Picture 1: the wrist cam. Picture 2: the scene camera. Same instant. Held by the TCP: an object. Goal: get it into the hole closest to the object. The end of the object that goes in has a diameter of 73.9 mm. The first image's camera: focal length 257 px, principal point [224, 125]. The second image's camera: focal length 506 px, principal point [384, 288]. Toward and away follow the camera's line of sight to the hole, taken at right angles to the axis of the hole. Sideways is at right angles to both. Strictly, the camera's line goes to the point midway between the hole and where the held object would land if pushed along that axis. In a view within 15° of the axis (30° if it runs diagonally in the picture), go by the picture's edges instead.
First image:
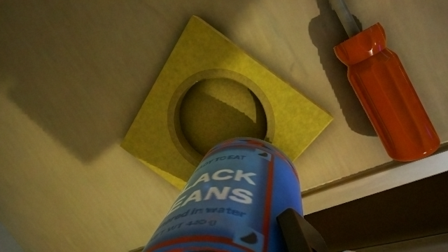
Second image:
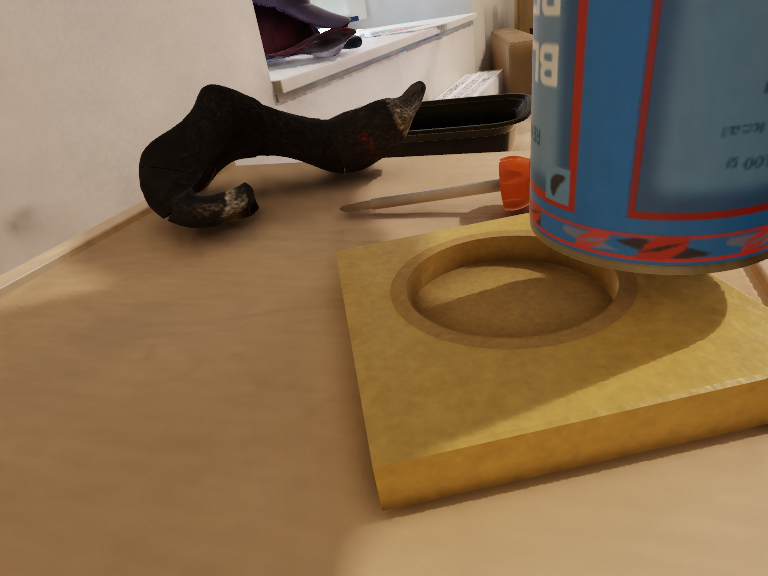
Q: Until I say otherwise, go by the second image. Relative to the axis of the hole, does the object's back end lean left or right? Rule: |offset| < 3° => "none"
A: none
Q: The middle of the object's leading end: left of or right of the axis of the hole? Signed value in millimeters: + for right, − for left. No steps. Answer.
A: +45
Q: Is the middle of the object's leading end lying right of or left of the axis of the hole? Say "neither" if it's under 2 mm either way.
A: Right
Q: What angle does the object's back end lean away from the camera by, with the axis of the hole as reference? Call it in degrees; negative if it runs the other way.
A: 0
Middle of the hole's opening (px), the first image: [218, 125]
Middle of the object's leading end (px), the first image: [247, 183]
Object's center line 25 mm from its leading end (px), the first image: [241, 204]
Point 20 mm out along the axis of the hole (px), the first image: [212, 133]
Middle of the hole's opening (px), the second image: [506, 278]
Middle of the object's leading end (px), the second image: [647, 220]
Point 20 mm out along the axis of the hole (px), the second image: [505, 228]
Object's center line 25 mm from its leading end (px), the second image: [658, 143]
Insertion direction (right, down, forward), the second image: [0.14, 0.86, 0.48]
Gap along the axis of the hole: 20 mm
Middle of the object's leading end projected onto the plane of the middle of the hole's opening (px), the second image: [641, 274]
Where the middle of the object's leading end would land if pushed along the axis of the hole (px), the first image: [250, 171]
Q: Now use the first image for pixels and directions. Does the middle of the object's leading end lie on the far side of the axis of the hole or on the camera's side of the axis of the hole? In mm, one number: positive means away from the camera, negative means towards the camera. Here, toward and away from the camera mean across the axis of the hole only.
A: +24
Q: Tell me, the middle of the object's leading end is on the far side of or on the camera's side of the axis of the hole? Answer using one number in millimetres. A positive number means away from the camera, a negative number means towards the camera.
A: +24
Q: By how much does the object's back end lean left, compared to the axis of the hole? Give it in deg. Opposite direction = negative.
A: -1
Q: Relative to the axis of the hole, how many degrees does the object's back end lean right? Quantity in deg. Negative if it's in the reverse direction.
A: +1
